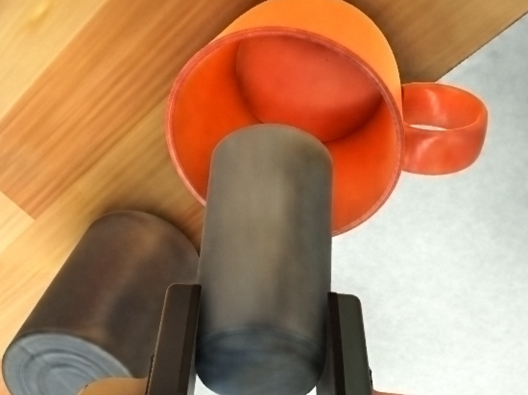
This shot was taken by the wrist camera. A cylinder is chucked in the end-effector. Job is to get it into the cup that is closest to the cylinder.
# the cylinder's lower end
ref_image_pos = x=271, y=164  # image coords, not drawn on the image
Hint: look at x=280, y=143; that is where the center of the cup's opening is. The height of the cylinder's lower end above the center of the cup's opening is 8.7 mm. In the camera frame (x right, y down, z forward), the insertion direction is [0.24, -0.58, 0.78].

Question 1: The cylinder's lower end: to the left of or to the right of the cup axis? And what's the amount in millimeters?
left, 0.1 mm
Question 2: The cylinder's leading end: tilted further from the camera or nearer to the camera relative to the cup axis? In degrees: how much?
nearer, 14°
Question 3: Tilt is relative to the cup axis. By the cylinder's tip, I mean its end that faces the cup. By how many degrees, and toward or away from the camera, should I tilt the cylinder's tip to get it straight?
14 degrees, away from the camera.
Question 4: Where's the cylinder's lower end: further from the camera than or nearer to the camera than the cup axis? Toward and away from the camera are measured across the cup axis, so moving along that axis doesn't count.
further
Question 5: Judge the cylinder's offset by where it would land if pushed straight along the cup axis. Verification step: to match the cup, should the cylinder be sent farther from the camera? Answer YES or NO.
NO
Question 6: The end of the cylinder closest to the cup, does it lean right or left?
It leans left.
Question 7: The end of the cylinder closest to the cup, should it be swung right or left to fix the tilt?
It should be swung right.
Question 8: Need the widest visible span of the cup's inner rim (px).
228 px
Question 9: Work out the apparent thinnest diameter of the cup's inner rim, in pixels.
195 px
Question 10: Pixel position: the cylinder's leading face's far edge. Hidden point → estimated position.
x=253, y=199
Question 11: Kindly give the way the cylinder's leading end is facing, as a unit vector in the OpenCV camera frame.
[0.08, -0.81, 0.59]
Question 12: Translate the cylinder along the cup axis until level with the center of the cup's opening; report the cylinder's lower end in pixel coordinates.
x=279, y=145
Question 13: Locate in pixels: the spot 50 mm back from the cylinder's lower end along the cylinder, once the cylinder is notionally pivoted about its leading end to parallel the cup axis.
x=215, y=300
